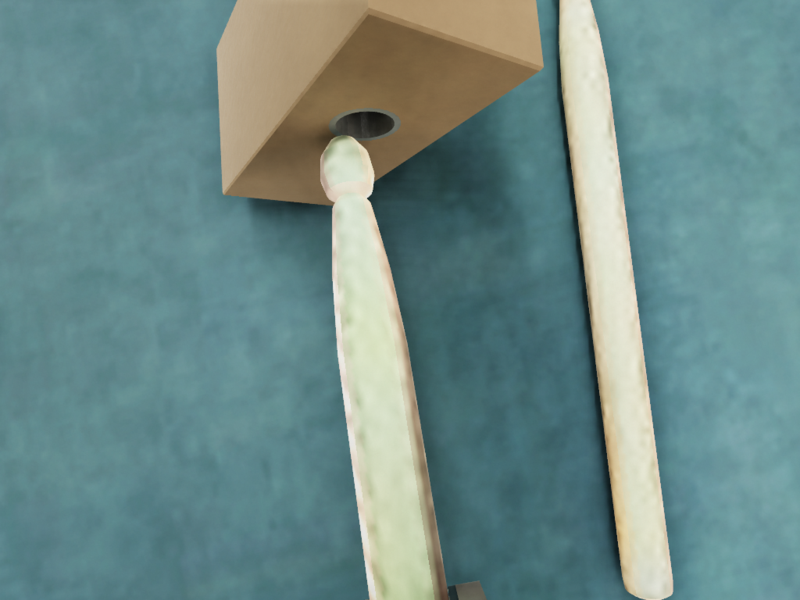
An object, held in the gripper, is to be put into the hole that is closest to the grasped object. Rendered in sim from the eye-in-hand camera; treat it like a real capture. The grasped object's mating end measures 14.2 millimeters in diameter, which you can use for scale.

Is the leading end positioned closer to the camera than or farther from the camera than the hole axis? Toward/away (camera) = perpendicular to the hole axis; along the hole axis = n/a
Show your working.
Leading end at (341, 137), hole at (365, 125)
Gap along the axis ≈ 1.4 mm
Pushed straight in, it lands at (341, 132)
Its miss has a component of 5.9 px farther from the camera
Scale that way ≈ 1.72 px/mm
Offset = 5.9 / 1.72 = 3.4 mm
Answer: farther

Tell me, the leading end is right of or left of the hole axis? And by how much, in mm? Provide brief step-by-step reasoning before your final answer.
Leading end at (341, 137), hole at (365, 125)
Gap along the axis ≈ 1.4 mm
Pushed straight in, it lands at (341, 132)
Its miss has a component of 24.1 px left
Scale that way ≈ 3.87 px/mm
Offset = 24.1 / 3.87 = 6.2 mm
Answer: 6.2 mm left

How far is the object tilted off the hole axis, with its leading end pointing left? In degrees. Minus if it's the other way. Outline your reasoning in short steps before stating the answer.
Leading end at (341, 137)
50 mm back along its center line: (368, 321)
If it were straight, that would be at (354, 328)
The difference has a component of 14.8 px right
At about 4.13 px/mm, that's 14.8 / 4.13 = 3.6 mm
Its back end leans asin(3.6 / 50) = 4° that way, so its leading end points left
Answer: 4

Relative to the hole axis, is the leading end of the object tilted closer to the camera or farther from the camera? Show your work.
If it were straight, the object would be seen about 66° from end-on
It's seen about 56° from end-on
Its back end leans 66 - 56 = 10° closer to the camera, so its leading end points farther from the camera
Answer: farther
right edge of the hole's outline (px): (394, 124)
